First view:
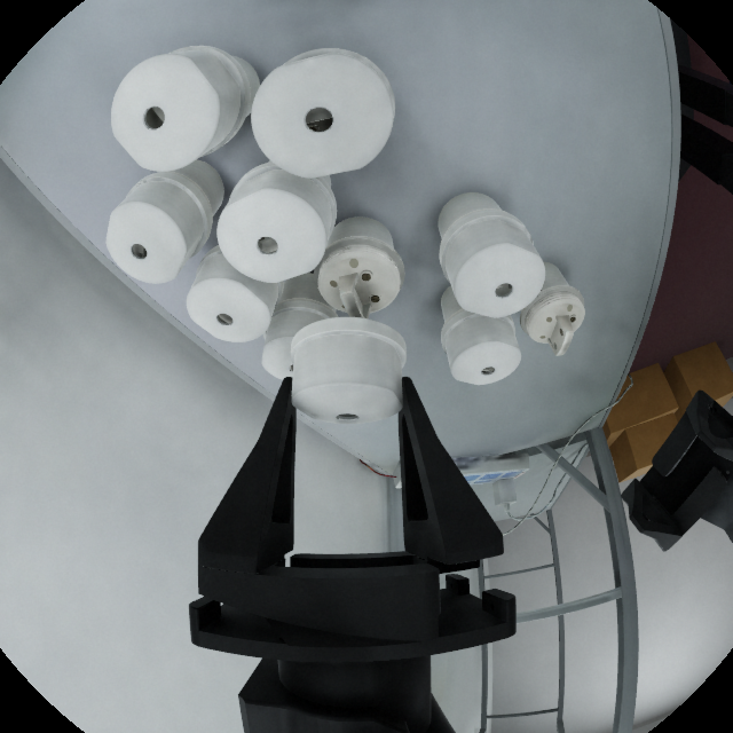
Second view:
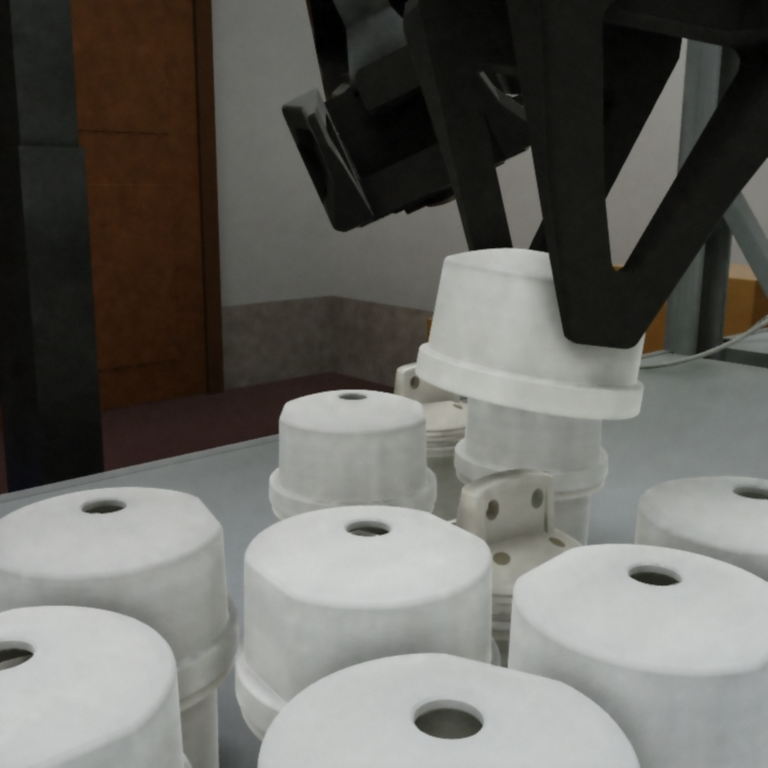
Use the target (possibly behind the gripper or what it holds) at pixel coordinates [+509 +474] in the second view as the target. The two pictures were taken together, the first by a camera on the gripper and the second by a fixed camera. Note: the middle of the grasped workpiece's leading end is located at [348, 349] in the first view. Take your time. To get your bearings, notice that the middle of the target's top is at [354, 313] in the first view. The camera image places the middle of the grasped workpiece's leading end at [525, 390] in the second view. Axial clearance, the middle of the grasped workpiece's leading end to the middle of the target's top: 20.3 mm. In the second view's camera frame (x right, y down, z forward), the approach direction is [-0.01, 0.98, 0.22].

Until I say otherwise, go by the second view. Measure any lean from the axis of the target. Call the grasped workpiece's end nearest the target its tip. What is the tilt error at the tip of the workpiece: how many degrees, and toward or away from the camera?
4° toward the camera

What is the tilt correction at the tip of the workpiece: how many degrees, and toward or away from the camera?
4° away from the camera

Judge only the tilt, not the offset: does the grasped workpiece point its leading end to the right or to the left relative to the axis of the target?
left
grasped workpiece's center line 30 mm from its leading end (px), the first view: [347, 414]
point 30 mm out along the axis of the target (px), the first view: [352, 364]
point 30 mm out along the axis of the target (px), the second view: [514, 347]
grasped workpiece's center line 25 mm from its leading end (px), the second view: [545, 281]
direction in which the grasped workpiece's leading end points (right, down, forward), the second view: [-0.15, 0.97, 0.18]
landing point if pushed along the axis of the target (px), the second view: [521, 476]
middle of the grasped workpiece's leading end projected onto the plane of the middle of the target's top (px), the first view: [349, 317]
